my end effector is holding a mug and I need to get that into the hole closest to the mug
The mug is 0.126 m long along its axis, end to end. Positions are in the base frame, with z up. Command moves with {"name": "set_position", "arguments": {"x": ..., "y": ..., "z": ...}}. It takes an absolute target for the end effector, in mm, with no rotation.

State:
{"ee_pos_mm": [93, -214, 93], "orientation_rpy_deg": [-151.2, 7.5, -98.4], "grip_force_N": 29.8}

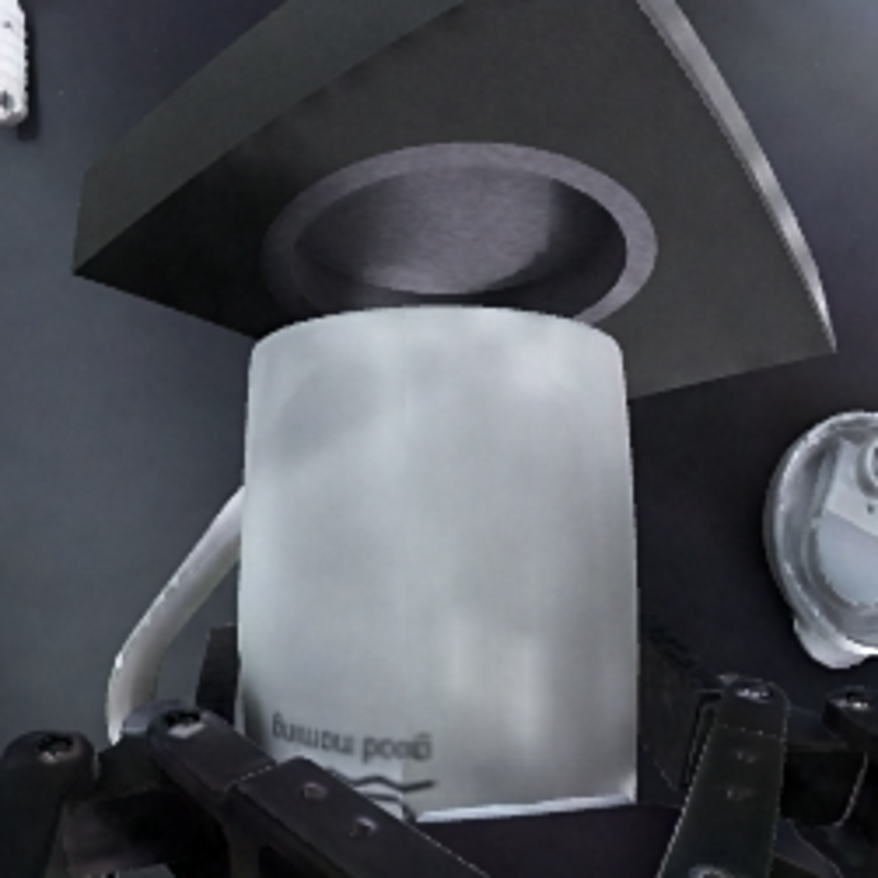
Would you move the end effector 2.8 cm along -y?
{"name": "set_position", "arguments": {"x": 93, "y": -242, "z": 93}}
